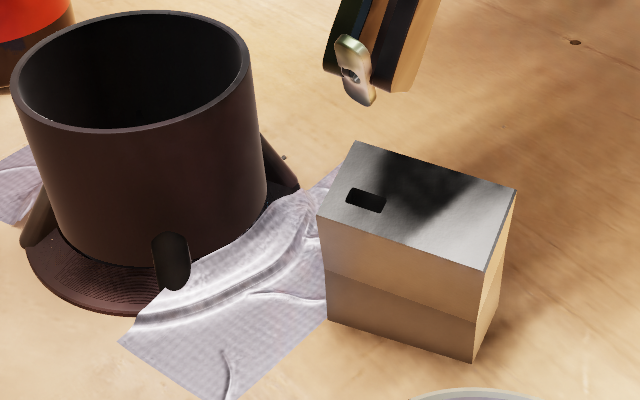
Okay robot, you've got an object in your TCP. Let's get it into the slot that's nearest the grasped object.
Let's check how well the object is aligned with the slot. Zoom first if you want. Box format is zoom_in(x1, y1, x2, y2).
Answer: zoom_in(180, 0, 480, 300)
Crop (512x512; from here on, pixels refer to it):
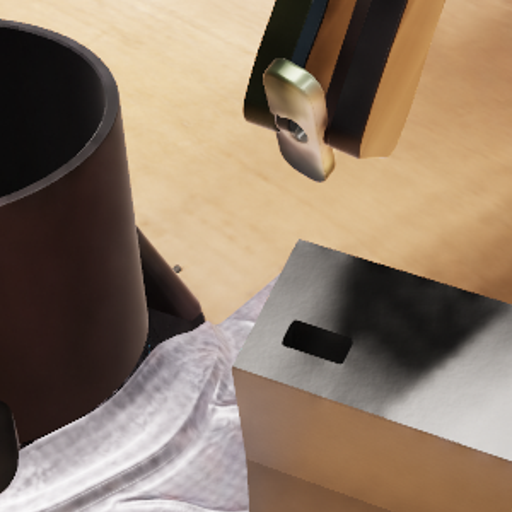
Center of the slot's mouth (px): [317, 341]
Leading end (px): [310, 169]
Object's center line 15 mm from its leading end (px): [299, 118]
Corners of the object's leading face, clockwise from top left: [296, 150], [335, 173], [323, 188], [285, 165]
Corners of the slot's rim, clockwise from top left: [293, 318], [354, 339], [342, 365], [280, 344]
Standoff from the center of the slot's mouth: 33.4 mm
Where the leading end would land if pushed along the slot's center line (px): [317, 296]

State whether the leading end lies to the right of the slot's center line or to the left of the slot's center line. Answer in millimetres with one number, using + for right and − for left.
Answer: 0.6

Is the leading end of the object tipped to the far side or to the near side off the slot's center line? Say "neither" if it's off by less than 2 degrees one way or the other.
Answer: Far side

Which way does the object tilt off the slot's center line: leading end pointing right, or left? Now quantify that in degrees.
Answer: Right, 4 degrees

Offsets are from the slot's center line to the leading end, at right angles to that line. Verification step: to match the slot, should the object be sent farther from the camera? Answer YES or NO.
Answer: NO

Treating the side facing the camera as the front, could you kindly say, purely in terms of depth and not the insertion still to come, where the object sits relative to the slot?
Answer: Behind it

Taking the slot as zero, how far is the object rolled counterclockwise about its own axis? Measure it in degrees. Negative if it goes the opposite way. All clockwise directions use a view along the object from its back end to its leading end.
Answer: -14

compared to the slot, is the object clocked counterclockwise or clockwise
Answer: clockwise
